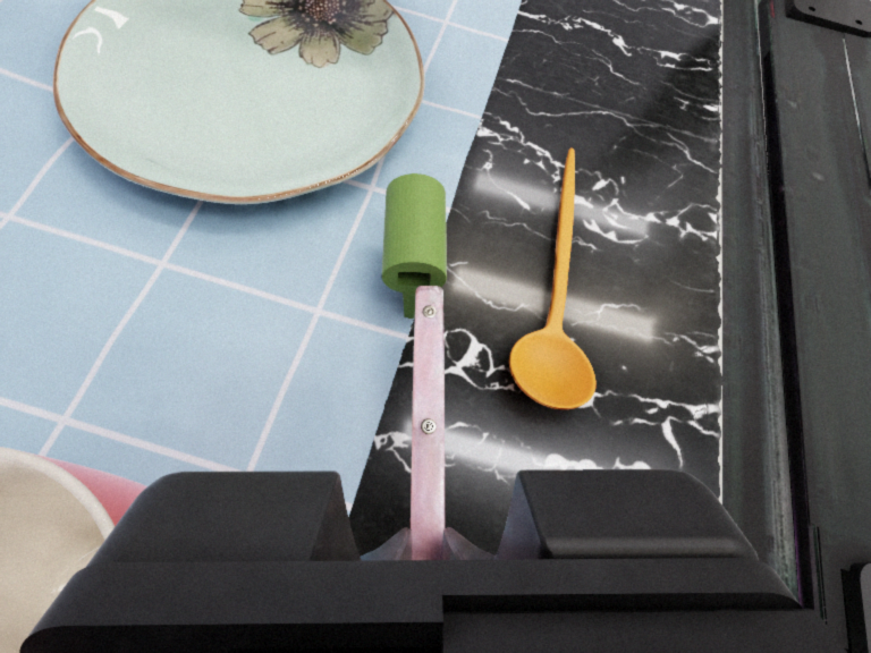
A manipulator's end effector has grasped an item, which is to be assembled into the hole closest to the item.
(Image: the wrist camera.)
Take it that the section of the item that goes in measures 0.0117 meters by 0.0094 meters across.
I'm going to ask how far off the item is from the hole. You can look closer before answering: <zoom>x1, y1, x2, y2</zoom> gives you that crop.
<zoom>350, 200, 500, 350</zoom>
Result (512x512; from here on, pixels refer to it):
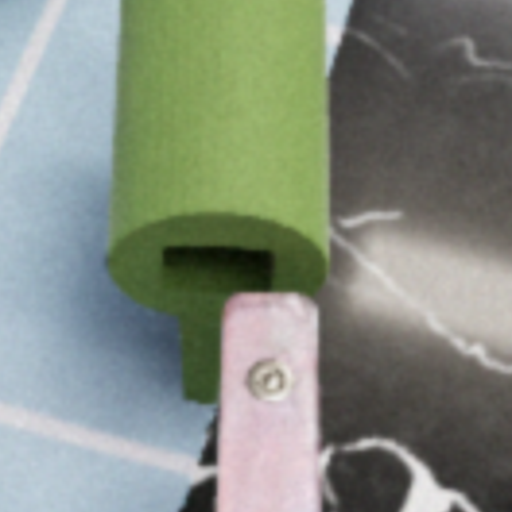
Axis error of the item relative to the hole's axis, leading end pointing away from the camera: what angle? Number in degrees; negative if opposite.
0
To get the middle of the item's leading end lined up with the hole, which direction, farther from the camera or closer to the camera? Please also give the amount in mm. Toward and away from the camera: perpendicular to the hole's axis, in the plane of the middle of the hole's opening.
farther, 4 mm
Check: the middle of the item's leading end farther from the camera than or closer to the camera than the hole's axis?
closer
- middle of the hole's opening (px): (218, 270)
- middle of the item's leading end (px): (269, 306)
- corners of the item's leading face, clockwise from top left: (225, 287), (315, 289), (310, 323), (224, 321)
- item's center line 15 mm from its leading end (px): (268, 417)
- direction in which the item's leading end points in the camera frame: [0.00, -0.91, 0.41]
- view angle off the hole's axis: 60 degrees
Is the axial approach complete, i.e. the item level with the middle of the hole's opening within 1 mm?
no
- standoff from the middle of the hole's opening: 7 mm
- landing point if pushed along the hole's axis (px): (269, 256)
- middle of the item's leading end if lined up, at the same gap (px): (217, 319)
